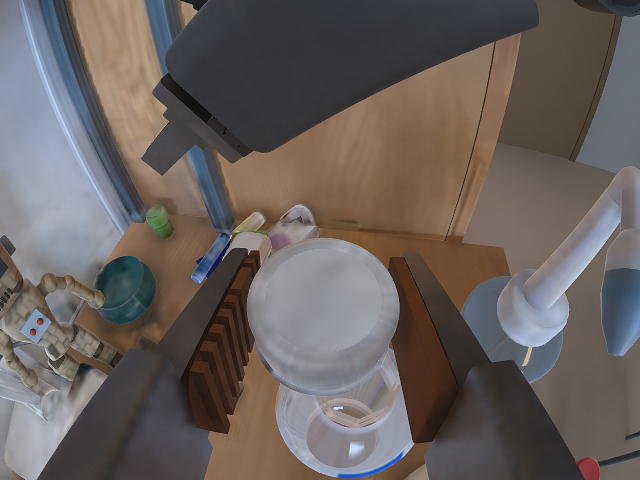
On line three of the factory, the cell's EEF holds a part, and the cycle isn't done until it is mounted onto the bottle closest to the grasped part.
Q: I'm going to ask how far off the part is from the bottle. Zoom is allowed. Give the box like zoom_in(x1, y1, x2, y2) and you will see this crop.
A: zoom_in(220, 220, 470, 470)
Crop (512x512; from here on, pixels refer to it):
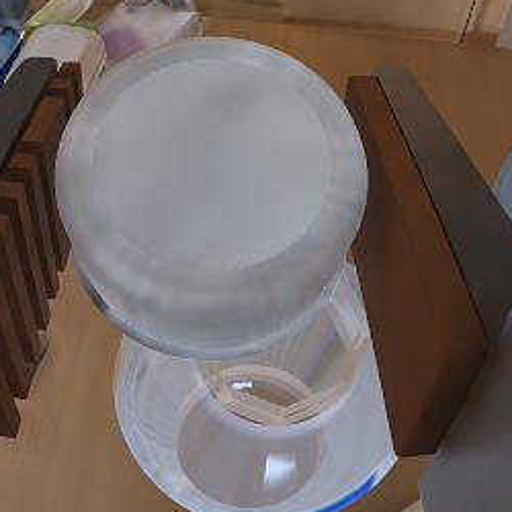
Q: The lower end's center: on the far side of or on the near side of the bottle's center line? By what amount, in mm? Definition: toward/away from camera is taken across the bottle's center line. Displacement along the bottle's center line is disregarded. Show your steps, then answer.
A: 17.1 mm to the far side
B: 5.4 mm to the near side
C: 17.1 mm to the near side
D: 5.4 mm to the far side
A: Lower end at (209,225), bottle at (283,330)
Gap along the axis ≈ 21.6 mm
Pushed straight on, it lands at (214,289)
Its miss has a component of 36.5 px to the far side
Scale that way ≈ 6.73 px/mm
Offset = 36.5 / 6.73 = 5.4 mm
Final answer: D
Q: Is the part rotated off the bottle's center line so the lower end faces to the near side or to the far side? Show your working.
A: If it were straight, the part would be seen about 25° from end-on
It's seen about 21° from end-on
Its top leans 25 - 21 = 4° to the near side, so its lower end points to the far side
Final answer: far side
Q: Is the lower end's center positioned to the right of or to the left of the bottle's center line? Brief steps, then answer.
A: Lower end at (209,225), bottle at (283,330)
Gap along the axis ≈ 21.6 mm
Pushed straight on, it lands at (214,289)
Its miss has a component of 72.0 px left
Scale that way ≈ 7.26 px/mm
Offset = 72.0 / 7.26 = 9.9 mm
Final answer: left
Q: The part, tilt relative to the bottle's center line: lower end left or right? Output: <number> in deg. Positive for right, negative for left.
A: -3
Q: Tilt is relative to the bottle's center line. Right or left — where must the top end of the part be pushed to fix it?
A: It must be pushed to the left.
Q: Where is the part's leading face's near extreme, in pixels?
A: (193,361)
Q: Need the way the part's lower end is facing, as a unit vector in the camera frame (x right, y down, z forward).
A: [-0.01, 0.61, 0.79]
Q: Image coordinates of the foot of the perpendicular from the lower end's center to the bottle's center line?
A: (298,276)
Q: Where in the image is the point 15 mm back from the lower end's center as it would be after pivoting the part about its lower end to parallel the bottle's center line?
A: (203,154)
